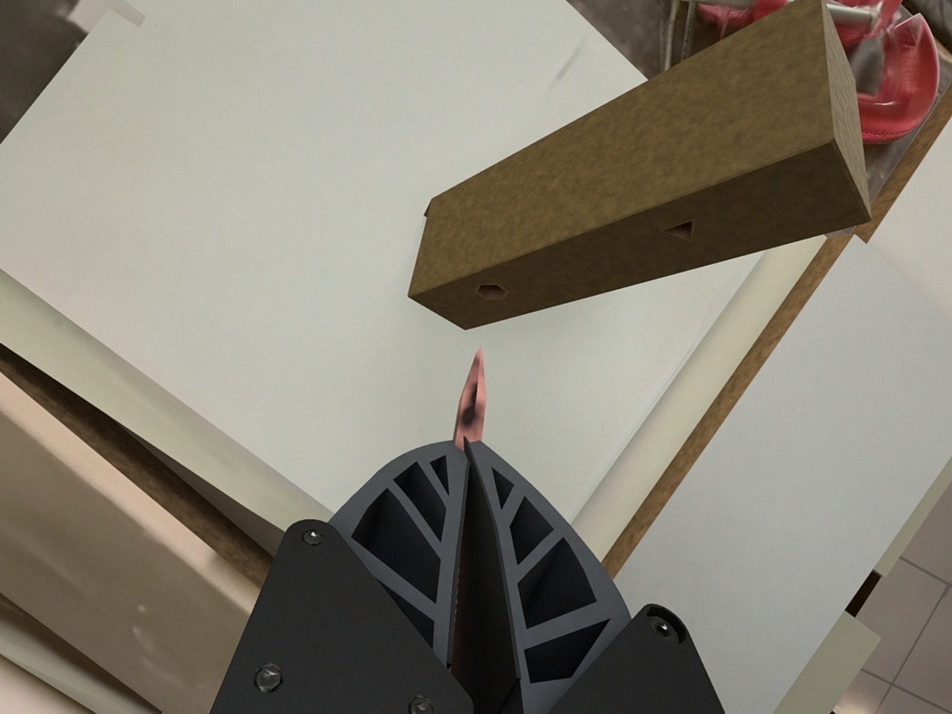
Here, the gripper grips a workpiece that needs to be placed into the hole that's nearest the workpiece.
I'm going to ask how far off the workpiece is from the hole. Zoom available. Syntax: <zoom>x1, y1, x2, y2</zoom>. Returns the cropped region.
<zoom>370, 240, 600, 470</zoom>
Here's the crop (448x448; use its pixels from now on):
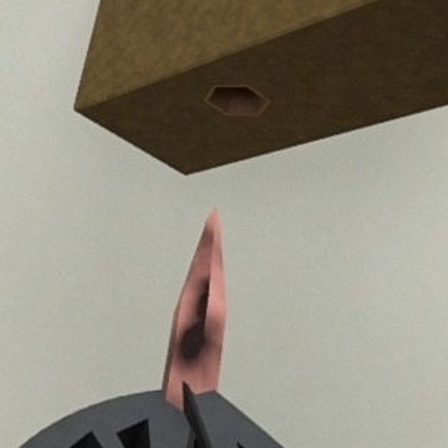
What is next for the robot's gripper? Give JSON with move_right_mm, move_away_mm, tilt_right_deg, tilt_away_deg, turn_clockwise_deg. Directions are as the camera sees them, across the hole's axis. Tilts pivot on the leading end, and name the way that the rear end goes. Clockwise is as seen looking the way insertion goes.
{"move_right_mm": 0.3, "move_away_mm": 2.1, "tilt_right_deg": -2, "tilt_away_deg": 22, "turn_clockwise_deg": 0}
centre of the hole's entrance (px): [237, 100]
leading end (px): [215, 206]
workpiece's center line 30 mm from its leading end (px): [191, 374]
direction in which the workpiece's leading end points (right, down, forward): [0.11, -0.72, 0.69]
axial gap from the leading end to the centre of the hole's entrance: 18.7 mm
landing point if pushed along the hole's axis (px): [236, 93]
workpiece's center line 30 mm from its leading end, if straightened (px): [177, 408]
